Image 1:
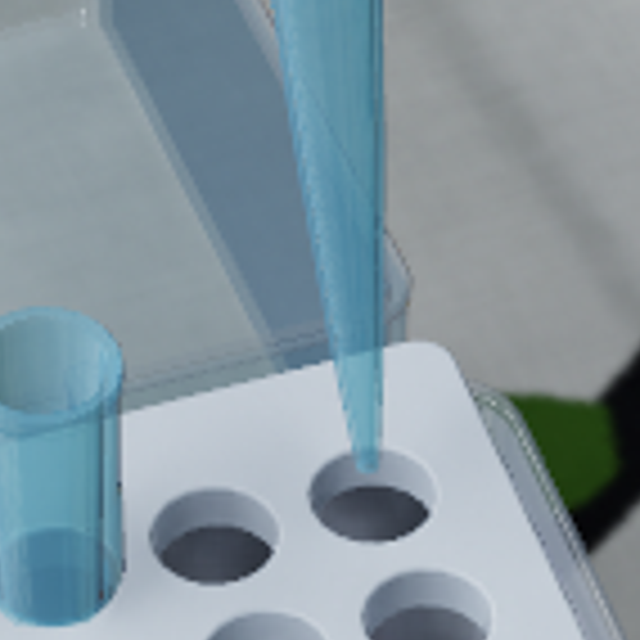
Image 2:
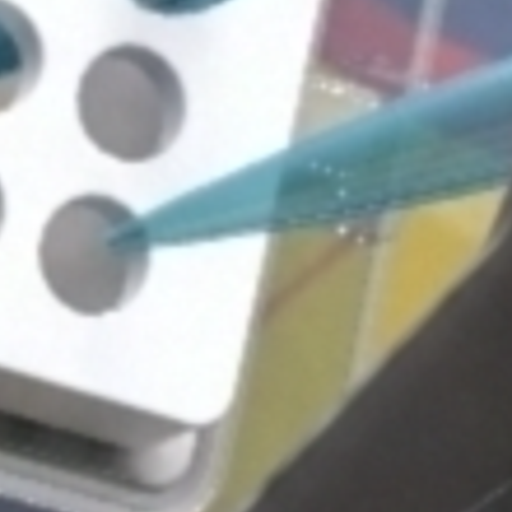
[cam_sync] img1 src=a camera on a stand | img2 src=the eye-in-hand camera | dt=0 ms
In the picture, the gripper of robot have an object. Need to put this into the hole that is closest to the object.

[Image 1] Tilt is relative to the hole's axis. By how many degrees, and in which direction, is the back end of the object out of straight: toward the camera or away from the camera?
7°, away from the camera

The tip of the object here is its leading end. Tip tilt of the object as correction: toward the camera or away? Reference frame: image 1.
As correction, the tip should be tilted 7° away from the camera.

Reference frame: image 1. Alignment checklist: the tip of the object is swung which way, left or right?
right

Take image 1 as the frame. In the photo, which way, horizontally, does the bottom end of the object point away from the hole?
Right
